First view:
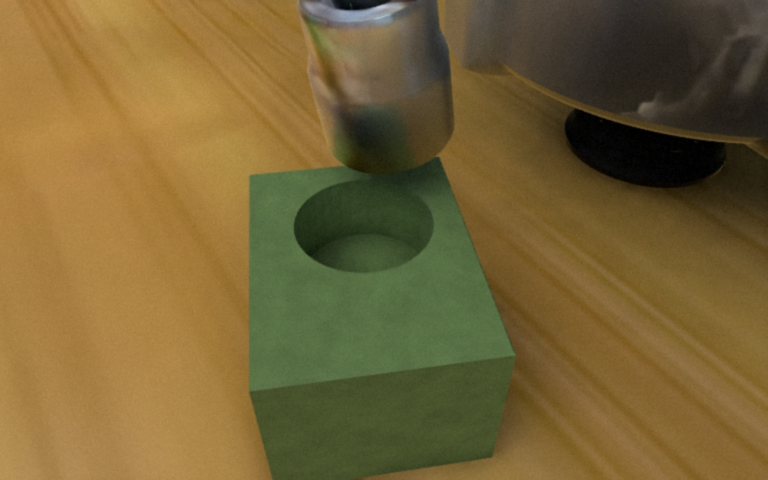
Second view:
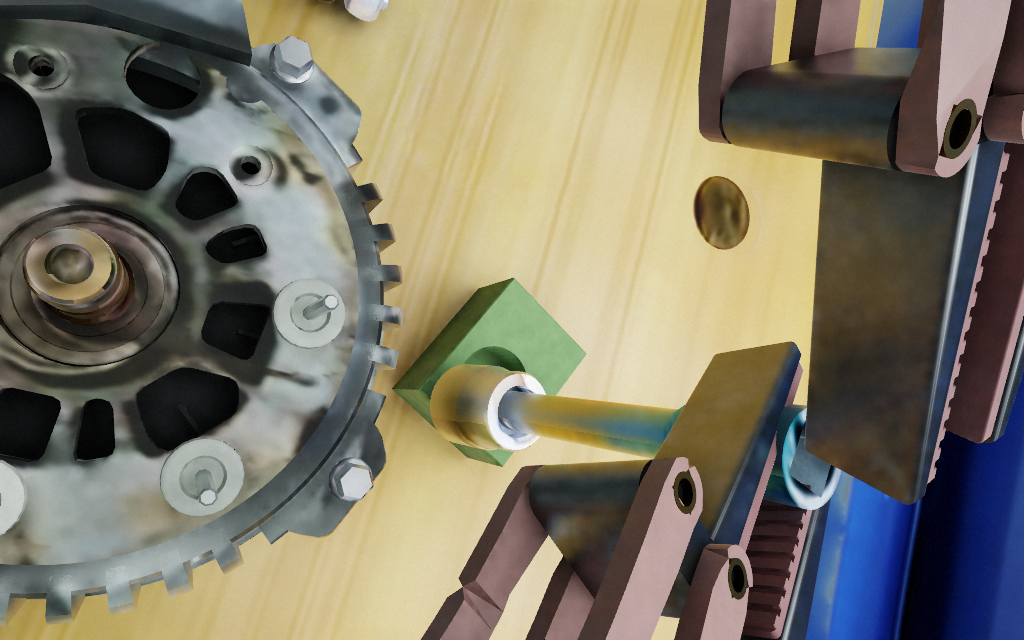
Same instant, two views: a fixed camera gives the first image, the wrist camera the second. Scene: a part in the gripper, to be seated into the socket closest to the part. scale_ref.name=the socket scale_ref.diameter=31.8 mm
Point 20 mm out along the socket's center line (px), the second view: [515, 384]
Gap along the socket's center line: 12.1 mm
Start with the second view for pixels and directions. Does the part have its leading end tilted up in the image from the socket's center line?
Yes
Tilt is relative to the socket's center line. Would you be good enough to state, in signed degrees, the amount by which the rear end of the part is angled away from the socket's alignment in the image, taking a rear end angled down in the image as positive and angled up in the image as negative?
+2°
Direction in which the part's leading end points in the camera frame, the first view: [0.15, 0.65, 0.74]
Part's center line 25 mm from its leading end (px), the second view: [500, 409]
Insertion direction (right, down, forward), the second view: [-0.44, 0.08, 0.89]
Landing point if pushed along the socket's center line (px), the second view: [452, 402]
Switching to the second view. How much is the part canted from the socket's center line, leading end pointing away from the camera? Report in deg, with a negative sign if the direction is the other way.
-10
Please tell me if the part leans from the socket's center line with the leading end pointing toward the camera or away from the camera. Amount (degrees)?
10 degrees toward
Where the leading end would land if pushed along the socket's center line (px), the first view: [390, 172]
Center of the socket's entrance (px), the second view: [493, 384]
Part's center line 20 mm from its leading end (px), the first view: [377, 57]
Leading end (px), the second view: [463, 403]
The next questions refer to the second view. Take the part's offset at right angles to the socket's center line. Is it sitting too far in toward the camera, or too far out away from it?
Too far in toward the camera
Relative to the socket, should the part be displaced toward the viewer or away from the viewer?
Away from the viewer
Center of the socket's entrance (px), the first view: [363, 222]
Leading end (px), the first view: [390, 131]
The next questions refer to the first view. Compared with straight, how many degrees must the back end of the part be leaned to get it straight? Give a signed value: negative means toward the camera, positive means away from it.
+6°
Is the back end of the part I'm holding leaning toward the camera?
Yes.
